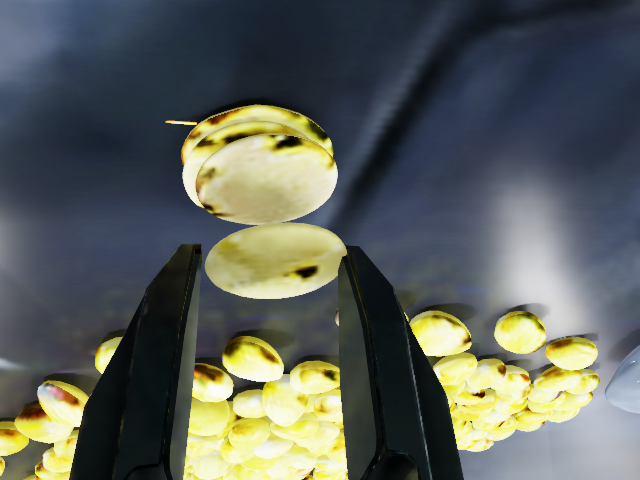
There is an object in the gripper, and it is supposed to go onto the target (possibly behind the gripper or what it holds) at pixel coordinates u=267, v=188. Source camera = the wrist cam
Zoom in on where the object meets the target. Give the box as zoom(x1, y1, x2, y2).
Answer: zoom(120, 50, 400, 330)
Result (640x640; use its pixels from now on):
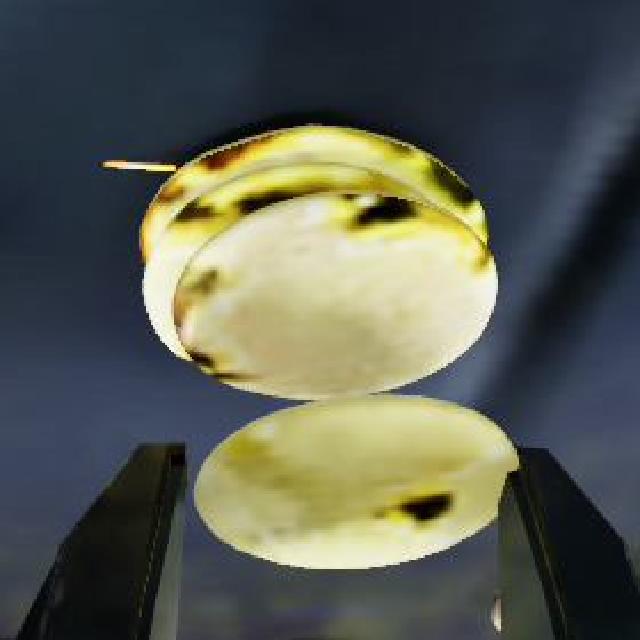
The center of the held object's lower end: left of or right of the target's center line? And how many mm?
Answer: Right, 0.3 mm
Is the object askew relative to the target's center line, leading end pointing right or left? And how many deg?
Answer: Right, 1°
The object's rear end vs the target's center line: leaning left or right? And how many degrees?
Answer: Left, 1°
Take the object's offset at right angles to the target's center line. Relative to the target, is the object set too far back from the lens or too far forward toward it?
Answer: Too far back from the lens, 7.3 mm.
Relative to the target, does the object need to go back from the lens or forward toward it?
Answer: Forward toward the lens, 7.3 mm.
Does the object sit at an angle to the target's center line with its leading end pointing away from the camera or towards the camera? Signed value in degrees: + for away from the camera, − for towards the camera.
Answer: -1
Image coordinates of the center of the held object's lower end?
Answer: (357, 472)
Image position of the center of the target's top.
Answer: (336, 316)
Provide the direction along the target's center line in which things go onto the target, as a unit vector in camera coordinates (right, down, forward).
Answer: [-0.14, -0.84, 0.52]
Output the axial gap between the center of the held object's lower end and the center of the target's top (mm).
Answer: 14.7 mm
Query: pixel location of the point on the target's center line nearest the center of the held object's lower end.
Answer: (350, 435)
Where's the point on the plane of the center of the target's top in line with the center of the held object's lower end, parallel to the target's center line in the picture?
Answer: (343, 356)
